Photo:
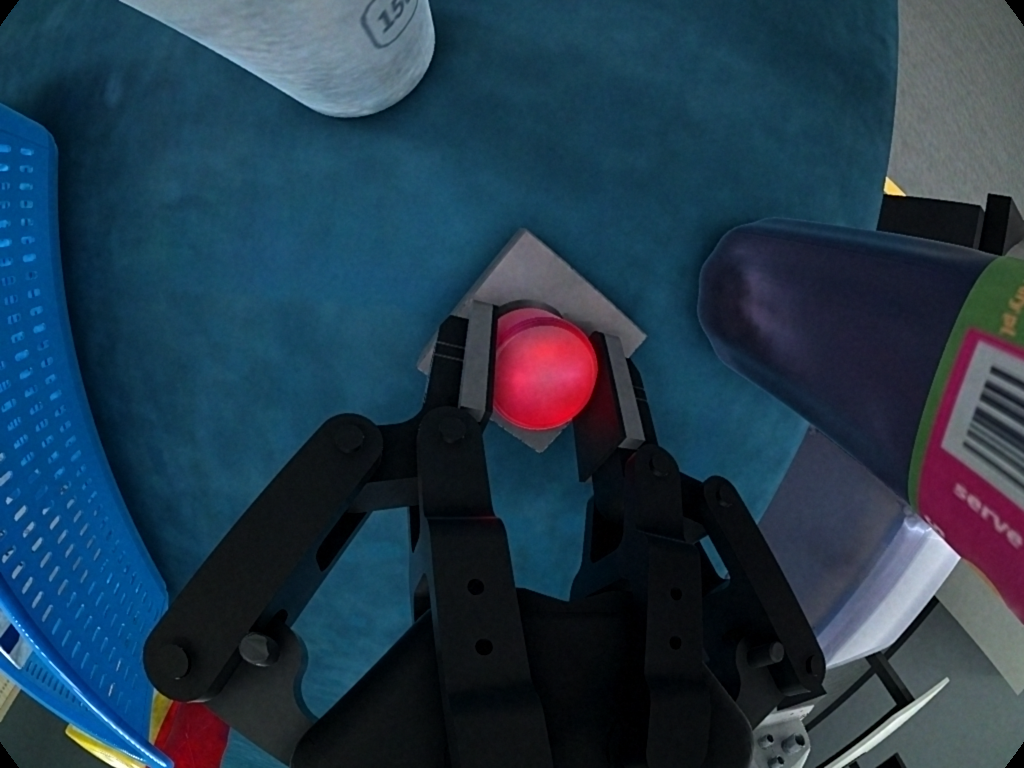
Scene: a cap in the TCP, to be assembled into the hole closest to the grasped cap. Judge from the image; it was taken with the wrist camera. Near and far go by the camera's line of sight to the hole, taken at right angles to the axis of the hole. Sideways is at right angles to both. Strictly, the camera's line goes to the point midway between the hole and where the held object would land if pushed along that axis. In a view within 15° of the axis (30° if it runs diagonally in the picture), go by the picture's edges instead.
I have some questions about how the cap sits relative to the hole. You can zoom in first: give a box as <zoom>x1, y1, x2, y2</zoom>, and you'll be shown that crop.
<zoom>390, 250, 590, 450</zoom>
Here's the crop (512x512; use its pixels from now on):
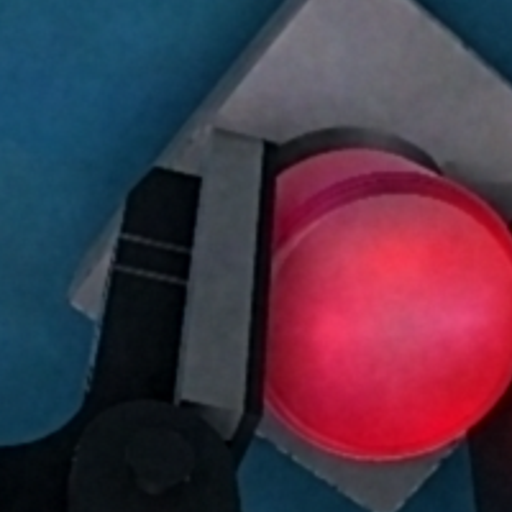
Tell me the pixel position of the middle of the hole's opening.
(345, 254)
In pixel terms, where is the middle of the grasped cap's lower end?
(354, 278)
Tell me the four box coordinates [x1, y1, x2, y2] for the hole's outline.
[215, 126, 472, 373]
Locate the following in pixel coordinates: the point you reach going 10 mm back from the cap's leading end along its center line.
(374, 300)
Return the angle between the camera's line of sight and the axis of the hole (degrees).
18.5
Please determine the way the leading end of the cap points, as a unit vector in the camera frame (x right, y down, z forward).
[-0.17, -0.29, 0.94]
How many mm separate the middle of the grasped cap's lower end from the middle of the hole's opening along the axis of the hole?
9.6 mm
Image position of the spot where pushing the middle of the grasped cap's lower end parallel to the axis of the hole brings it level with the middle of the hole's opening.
(344, 254)
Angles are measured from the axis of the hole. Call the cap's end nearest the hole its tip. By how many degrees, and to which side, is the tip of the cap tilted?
6.5° to the left
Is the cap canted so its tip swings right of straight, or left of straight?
Left
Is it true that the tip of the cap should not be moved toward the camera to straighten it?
No
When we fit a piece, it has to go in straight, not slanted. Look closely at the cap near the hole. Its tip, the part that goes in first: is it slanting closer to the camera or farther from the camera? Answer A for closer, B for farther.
B
